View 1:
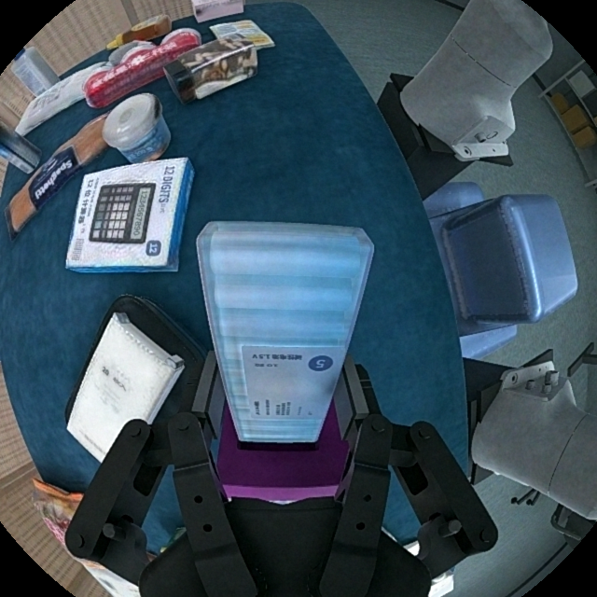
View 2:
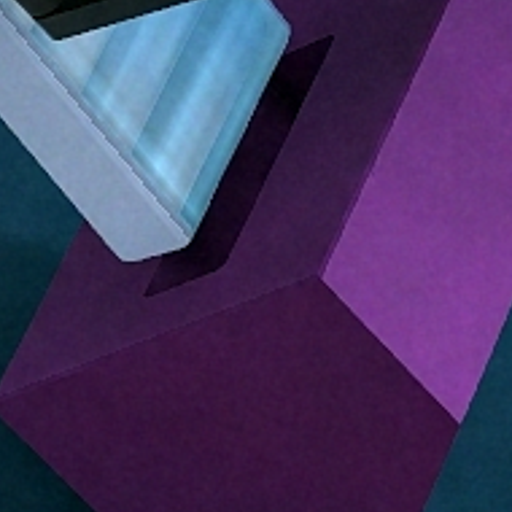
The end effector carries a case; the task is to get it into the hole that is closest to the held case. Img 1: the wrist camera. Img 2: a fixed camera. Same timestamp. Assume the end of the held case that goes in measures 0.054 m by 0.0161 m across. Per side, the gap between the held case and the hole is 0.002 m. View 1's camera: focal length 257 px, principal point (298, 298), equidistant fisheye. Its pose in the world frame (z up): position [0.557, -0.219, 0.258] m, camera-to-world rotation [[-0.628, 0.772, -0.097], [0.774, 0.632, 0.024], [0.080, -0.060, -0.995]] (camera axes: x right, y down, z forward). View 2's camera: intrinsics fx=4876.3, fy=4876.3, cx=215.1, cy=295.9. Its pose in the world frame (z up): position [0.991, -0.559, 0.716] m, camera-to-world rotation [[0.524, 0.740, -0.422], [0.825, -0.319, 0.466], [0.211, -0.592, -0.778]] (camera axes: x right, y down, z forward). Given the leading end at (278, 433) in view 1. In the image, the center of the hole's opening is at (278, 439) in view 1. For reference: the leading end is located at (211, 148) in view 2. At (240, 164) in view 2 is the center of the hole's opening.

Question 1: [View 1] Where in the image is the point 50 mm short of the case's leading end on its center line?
(279, 398)
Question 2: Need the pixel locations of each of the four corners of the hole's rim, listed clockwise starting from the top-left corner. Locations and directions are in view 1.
(239, 425), (317, 427), (319, 450), (236, 449)
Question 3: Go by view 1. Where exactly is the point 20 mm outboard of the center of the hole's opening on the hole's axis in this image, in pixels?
(278, 425)
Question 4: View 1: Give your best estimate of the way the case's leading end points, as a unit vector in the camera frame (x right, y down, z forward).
[-0.07, 0.80, 0.60]
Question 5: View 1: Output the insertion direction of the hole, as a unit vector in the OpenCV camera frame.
[-0.07, 0.86, 0.51]
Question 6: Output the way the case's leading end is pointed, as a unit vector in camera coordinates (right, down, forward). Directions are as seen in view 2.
[0.56, 0.69, 0.47]
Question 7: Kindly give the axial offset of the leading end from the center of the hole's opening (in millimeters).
5.1 mm
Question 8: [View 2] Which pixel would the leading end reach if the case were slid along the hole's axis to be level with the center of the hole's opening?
(231, 168)
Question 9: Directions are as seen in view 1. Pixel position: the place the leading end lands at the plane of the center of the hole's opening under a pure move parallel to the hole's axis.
(278, 436)
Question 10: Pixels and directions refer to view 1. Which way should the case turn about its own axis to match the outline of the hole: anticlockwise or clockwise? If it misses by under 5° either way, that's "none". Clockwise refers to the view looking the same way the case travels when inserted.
none
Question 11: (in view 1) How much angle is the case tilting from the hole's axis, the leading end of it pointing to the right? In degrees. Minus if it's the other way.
0
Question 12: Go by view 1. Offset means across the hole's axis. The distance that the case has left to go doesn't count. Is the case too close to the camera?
No.
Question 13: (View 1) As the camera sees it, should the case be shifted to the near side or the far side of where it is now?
the near side
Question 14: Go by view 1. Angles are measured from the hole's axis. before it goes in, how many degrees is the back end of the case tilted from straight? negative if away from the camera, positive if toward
+6°
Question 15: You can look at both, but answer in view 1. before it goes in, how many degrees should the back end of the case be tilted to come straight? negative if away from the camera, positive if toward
-6°
